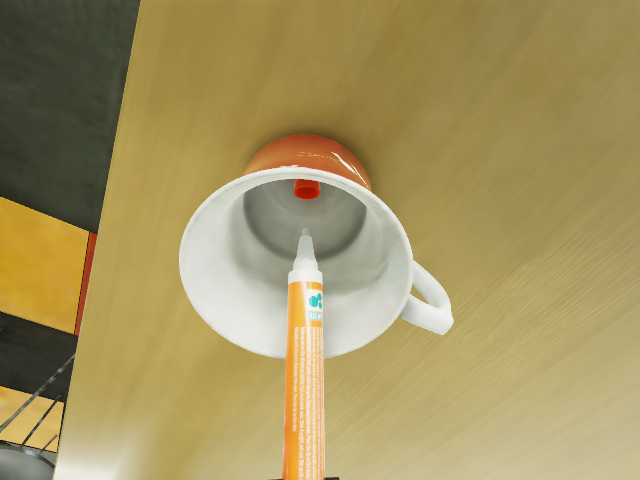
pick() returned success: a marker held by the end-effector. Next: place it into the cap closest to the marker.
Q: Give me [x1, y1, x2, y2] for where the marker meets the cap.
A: [240, 160, 370, 290]
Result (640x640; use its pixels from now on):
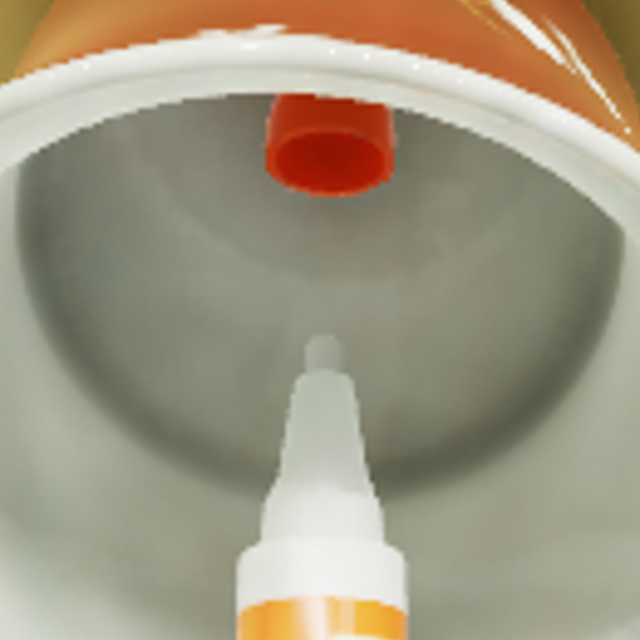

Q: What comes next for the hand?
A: Move the marker 0.0024 m further from the camera. Then guide it straight in.

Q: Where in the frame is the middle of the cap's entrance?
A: (330,162)

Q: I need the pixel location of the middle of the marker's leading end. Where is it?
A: (324,339)

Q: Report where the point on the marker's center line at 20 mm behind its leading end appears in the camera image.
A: (322,516)

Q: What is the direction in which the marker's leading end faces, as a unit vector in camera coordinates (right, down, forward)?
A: [-0.01, -0.92, 0.40]

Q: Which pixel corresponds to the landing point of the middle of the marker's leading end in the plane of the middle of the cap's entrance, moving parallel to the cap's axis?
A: (327,151)

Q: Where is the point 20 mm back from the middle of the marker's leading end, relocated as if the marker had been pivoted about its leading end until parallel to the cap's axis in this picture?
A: (320,518)
